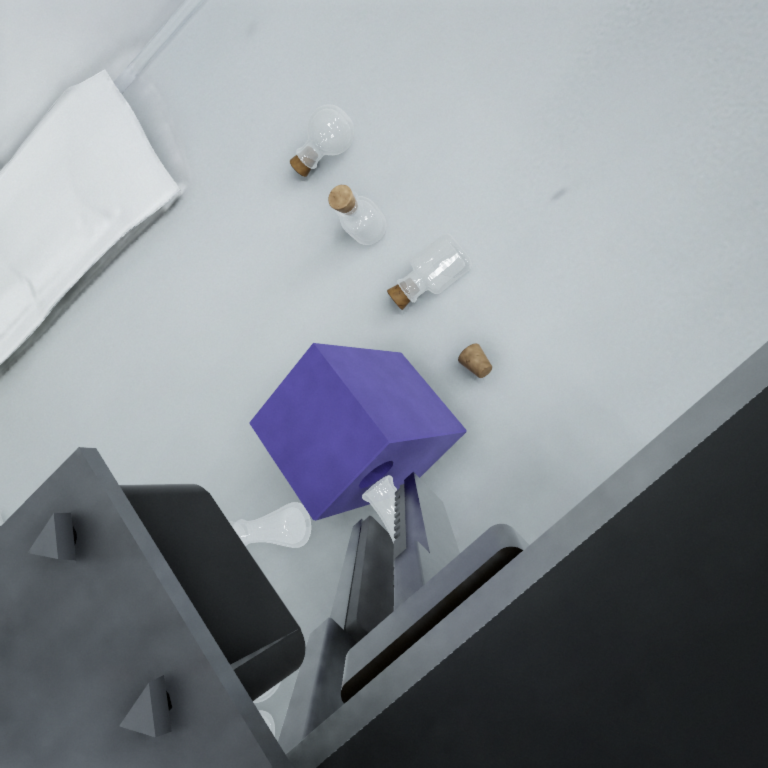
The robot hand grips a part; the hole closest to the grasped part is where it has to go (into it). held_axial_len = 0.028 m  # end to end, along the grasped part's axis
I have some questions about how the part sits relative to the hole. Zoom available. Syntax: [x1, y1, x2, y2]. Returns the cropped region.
[330, 440, 430, 540]
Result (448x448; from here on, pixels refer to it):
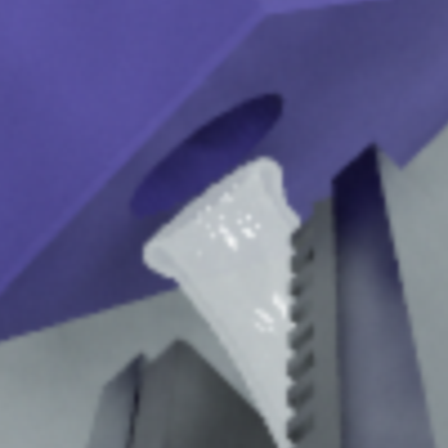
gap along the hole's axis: 1.4 mm
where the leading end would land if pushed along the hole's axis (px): (191, 184)
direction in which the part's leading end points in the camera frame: [-0.60, -0.76, 0.26]
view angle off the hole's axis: 74.8 deg
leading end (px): (203, 202)
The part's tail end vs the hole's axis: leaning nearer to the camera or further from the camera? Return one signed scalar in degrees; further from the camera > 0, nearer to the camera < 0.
7.0
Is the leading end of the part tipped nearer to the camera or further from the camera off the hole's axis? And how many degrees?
nearer, 7.0 deg
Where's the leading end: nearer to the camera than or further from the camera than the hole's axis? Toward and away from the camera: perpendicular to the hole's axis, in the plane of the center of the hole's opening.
further
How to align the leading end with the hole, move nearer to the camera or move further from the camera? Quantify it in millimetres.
nearer, 3.4 mm
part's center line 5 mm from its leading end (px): (250, 265)
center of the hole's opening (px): (206, 156)
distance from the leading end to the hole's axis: 3.9 mm
